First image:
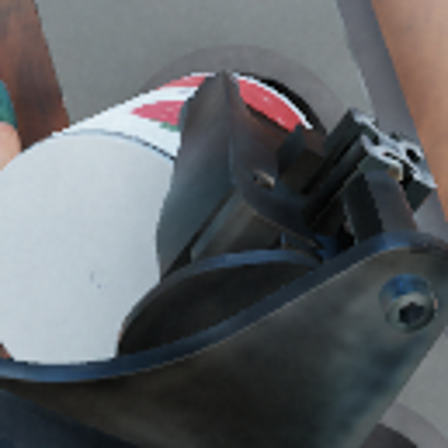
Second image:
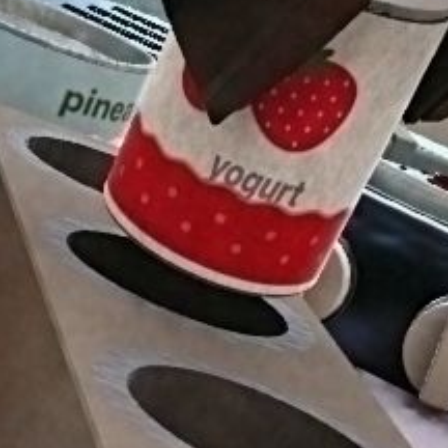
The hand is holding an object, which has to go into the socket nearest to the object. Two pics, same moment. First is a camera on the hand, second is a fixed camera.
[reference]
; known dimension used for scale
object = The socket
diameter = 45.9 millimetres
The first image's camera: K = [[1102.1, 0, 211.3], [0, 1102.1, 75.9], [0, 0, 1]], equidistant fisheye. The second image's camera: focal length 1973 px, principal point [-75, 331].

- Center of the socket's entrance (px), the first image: [231, 181]
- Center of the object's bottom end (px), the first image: [222, 181]
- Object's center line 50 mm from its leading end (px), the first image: [124, 259]
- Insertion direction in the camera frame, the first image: [0.35, 0.04, 0.93]
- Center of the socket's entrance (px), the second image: [177, 281]
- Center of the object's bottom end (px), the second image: [209, 234]
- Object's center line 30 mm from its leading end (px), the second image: [273, 97]
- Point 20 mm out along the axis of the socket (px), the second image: [217, 187]
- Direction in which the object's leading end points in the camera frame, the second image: [-0.32, 0.81, 0.49]
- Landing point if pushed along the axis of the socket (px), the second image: [186, 285]
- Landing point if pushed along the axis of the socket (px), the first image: [240, 178]
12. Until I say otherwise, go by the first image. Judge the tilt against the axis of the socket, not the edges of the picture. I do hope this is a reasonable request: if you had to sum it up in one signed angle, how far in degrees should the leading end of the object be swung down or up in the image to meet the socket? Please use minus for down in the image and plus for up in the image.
-12°
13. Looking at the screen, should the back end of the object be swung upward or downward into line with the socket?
upward
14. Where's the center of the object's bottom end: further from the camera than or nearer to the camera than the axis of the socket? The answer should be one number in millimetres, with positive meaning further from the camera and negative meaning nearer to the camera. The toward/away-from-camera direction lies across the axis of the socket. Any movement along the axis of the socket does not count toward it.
-2.0
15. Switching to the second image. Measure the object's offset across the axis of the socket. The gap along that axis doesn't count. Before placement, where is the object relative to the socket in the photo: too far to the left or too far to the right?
It's too far to the right.
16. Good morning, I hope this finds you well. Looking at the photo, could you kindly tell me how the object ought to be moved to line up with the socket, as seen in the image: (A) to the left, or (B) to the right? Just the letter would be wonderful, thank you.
A
